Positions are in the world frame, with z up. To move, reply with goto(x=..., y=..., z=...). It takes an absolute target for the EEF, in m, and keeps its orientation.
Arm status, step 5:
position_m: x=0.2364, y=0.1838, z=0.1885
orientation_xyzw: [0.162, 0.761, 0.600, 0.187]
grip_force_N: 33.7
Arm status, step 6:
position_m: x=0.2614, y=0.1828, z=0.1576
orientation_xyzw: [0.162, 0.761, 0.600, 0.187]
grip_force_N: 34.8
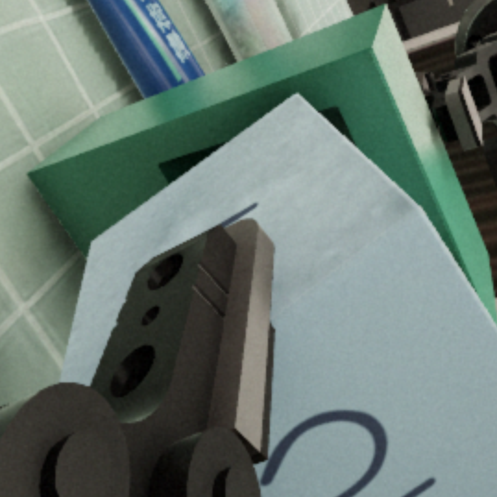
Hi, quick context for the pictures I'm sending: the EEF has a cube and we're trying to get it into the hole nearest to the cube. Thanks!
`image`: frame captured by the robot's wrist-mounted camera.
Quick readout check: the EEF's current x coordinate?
0.2614
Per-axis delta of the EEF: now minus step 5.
x=0.0250, y=-0.0010, z=-0.0309
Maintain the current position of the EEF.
goto(x=0.2614, y=0.1828, z=0.1576)
